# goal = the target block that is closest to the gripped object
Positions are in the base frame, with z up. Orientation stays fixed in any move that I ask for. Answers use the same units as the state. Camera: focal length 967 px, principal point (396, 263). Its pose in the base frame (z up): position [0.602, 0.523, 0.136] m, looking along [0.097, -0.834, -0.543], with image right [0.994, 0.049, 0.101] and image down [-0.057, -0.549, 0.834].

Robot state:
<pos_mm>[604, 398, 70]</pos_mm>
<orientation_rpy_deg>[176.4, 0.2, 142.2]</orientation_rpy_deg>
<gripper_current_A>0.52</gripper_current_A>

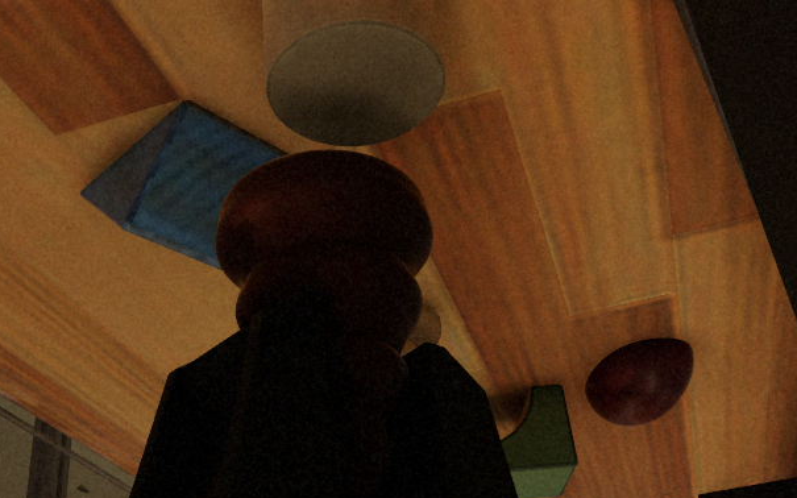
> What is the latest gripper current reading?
0.52 A
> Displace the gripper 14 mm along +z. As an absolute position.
[604, 398, 84]
